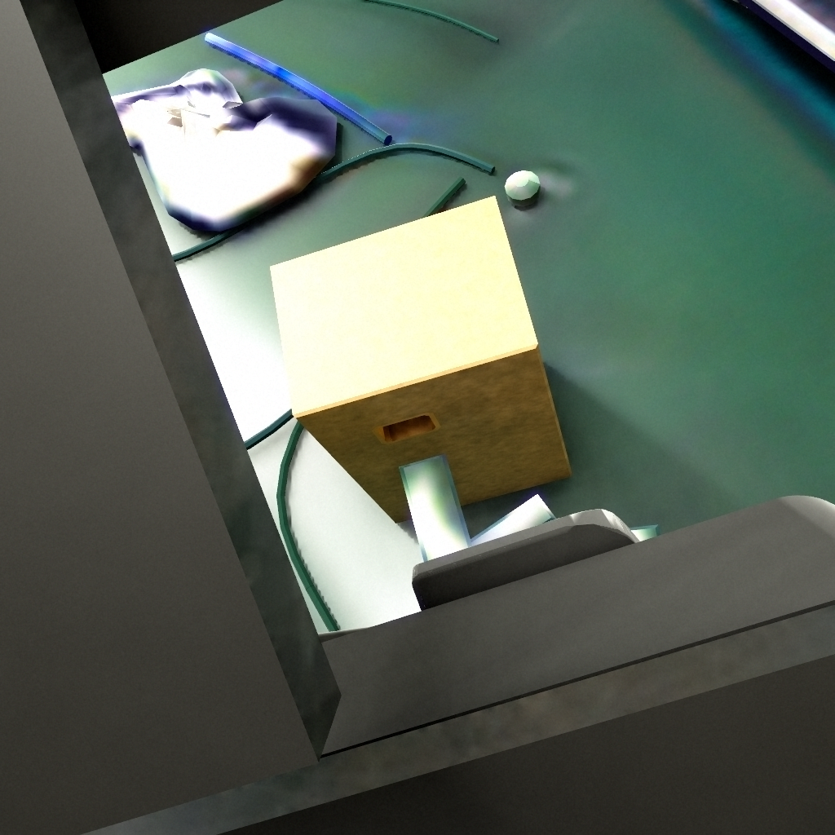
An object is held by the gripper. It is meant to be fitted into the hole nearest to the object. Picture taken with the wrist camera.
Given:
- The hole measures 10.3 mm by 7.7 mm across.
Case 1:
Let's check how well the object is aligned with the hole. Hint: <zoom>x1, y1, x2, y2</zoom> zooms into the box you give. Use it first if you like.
<zoom>290, 340, 530, 580</zoom>
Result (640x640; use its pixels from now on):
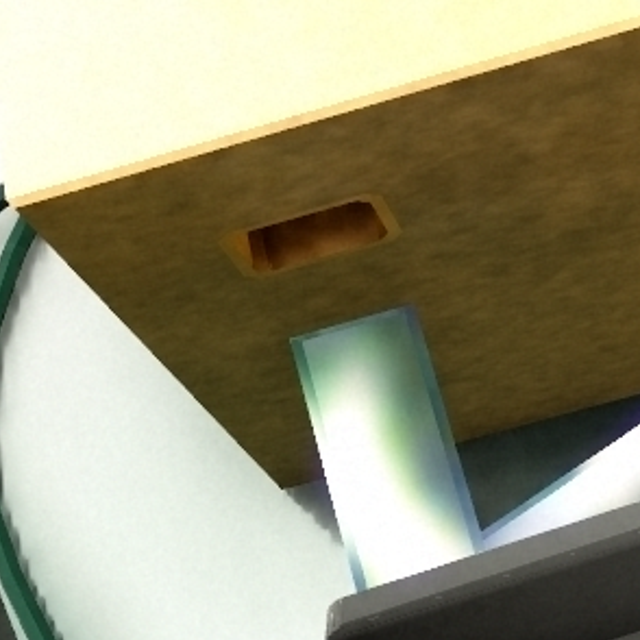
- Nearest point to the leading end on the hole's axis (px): (331, 334)
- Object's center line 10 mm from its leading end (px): (384, 463)
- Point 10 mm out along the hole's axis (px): (338, 364)

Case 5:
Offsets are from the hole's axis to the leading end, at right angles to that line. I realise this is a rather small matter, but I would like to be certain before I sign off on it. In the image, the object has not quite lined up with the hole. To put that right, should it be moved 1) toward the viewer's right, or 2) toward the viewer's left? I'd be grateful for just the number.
2

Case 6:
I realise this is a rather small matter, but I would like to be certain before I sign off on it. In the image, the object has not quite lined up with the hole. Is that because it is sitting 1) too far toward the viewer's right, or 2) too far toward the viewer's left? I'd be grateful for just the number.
1
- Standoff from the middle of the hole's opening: 7.7 mm
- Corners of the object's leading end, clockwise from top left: (286, 327), (414, 298), (423, 336), (300, 364)
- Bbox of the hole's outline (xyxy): [228, 197, 391, 274]

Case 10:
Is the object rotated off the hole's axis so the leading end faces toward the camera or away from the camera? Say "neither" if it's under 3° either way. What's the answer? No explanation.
neither
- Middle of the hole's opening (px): (311, 237)
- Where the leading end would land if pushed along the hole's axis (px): (335, 235)

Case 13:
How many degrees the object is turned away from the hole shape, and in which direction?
7° clockwise

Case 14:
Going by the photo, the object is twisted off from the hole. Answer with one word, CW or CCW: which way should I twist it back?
CCW
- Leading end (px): (356, 332)
